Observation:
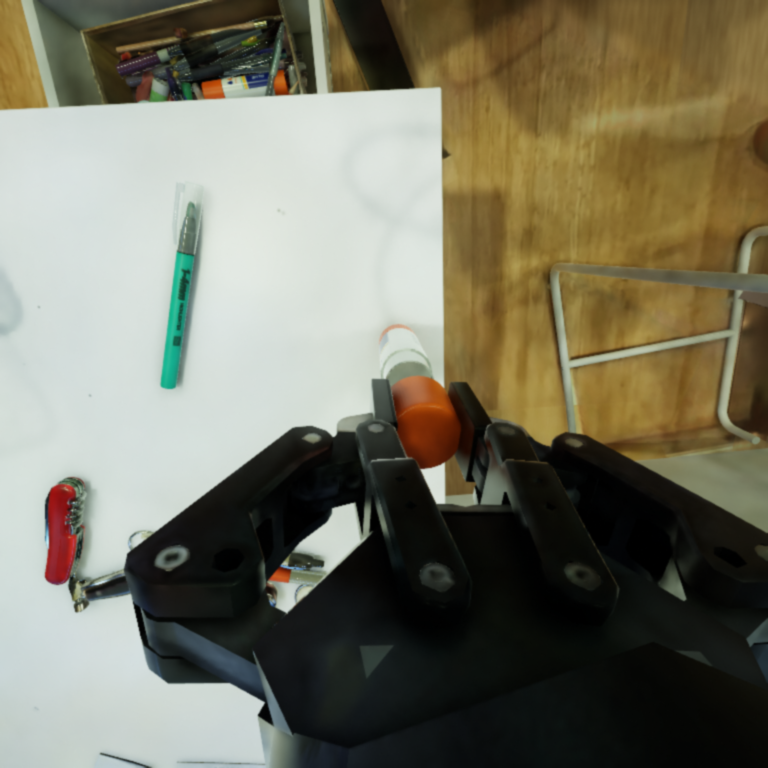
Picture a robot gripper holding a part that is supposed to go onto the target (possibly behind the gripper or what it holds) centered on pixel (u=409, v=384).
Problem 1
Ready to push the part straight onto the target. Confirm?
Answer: No. Tilt the part's back end 6 deg toward the camera, pivoting on its leading end. Then slide it straight on.
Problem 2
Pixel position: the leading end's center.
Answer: (415,406)
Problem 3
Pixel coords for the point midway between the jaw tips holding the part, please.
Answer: (416,403)
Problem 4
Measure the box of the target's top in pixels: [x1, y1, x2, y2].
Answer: [384, 360, 434, 407]
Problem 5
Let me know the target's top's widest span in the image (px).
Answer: 50 px
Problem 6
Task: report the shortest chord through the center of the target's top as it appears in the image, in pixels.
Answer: 46 px
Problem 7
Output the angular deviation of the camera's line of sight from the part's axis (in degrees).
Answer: 27 deg
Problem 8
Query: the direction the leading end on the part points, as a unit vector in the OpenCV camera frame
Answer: [-0.06, -0.40, 0.92]
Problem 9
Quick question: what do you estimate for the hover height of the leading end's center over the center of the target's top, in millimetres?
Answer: 31.9 mm
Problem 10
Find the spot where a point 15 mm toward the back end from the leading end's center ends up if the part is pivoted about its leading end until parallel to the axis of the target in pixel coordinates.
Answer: (419,420)
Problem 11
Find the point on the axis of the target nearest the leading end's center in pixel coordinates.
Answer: (416,407)
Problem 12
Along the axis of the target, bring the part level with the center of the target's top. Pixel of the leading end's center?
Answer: (409,383)
